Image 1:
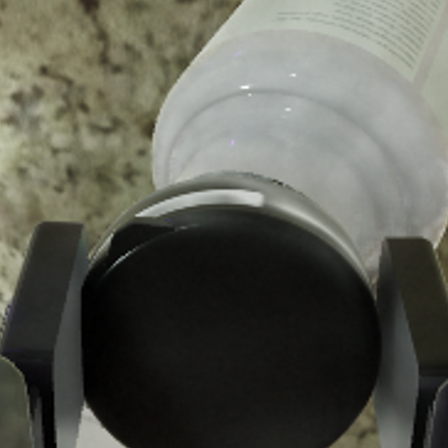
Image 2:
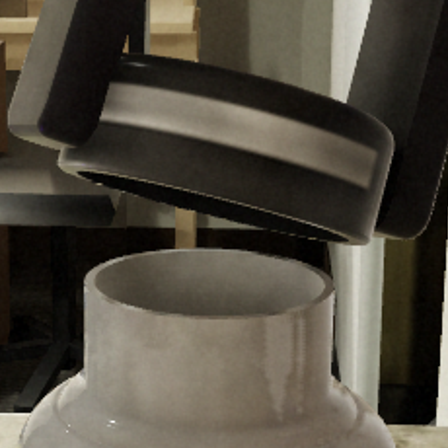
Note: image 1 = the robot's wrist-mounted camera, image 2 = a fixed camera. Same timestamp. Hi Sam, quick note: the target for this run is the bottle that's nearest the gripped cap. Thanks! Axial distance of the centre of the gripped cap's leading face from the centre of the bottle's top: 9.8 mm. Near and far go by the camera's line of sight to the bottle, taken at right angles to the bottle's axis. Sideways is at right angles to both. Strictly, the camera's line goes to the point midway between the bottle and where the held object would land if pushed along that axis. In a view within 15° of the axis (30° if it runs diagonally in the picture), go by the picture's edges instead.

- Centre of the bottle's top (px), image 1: (250, 264)
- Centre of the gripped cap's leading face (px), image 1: (227, 308)
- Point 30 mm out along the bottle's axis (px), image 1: (172, 401)
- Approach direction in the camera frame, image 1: [0.33, -0.38, 0.87]
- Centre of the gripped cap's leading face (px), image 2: (211, 207)
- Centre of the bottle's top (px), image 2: (208, 281)
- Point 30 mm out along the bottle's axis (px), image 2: (212, 45)
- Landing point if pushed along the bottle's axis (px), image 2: (209, 282)
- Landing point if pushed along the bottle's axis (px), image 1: (250, 268)

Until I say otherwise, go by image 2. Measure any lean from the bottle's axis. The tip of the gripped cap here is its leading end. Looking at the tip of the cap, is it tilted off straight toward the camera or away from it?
Toward

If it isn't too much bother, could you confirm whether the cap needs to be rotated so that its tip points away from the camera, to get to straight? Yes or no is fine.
Yes

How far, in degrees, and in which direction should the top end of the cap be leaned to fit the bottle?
13° to the left

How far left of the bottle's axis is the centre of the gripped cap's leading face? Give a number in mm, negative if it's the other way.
-0.2
